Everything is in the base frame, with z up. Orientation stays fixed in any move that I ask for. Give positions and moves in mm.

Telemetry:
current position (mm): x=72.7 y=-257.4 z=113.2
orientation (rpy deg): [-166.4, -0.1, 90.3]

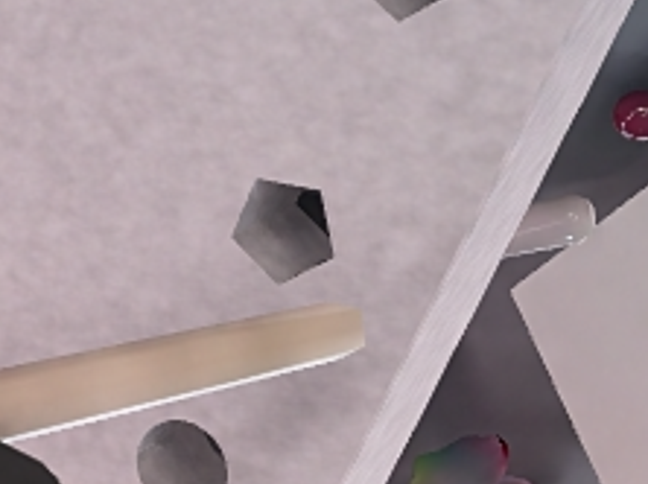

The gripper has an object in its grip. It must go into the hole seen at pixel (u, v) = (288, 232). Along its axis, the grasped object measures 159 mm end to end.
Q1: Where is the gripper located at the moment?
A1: x=72.7 y=-257.4 z=113.2
